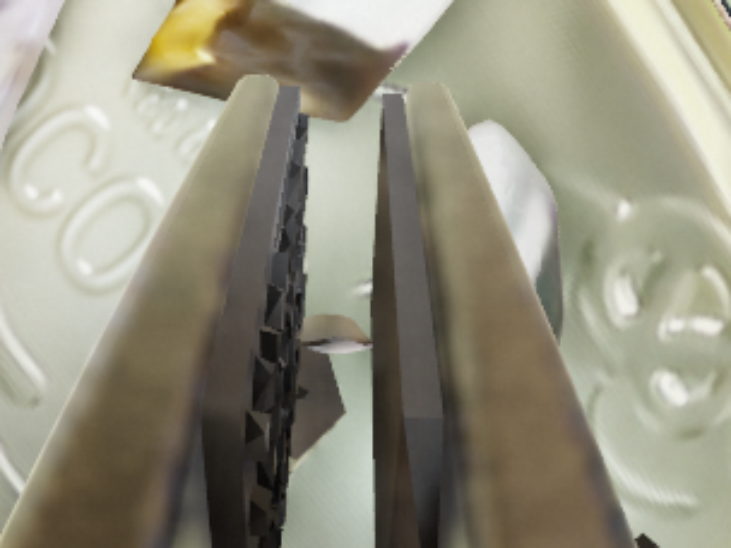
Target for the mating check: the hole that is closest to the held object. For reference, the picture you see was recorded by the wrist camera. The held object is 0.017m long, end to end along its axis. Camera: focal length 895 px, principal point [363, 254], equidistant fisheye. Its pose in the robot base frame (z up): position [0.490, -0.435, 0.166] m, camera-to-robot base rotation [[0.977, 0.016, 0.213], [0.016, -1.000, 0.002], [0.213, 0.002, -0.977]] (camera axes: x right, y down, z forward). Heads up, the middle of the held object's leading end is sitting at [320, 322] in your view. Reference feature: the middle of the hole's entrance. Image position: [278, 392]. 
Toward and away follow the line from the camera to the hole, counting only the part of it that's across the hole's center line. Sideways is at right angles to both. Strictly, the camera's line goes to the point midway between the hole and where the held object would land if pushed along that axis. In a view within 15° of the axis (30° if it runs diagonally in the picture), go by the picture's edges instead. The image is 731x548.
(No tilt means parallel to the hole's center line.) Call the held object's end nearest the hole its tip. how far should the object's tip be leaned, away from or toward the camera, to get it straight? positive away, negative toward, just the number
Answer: -28°
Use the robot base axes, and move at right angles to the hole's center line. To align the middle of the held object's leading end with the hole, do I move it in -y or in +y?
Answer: -y
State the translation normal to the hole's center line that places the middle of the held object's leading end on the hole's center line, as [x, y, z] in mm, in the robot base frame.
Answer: [-2.2, -3.0, 1.5]
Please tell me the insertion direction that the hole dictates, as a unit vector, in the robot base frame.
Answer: [-0.05, -0.43, -0.90]
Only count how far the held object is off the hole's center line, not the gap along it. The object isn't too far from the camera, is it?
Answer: Yes, it is.
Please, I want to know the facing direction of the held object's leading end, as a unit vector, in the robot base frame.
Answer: [0.05, 0.07, -1.00]
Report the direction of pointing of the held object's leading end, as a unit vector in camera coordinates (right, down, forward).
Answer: [-0.16, -0.07, 0.98]
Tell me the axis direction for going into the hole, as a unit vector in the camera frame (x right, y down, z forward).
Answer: [-0.25, 0.42, 0.87]
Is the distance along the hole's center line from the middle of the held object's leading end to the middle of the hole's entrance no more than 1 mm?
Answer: No
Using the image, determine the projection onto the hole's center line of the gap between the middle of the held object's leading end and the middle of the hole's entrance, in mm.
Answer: 17
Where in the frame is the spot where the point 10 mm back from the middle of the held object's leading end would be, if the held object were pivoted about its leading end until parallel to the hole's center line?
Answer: [340, 287]
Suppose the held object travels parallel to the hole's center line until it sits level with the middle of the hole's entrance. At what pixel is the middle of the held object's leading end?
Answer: [294, 367]
